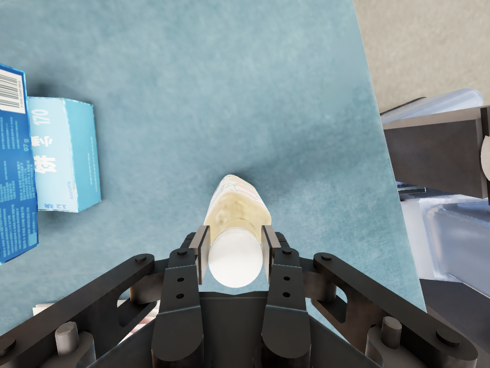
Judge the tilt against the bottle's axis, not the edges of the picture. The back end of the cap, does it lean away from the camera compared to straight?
No
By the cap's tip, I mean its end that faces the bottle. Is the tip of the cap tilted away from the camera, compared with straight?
Yes
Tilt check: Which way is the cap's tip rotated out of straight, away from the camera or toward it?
The tip is rotated 15° away from the camera.
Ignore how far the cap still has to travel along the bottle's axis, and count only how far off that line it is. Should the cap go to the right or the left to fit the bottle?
It should go to the right.
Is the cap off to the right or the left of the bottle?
It's off to the left.
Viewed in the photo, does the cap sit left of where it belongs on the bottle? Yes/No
Yes
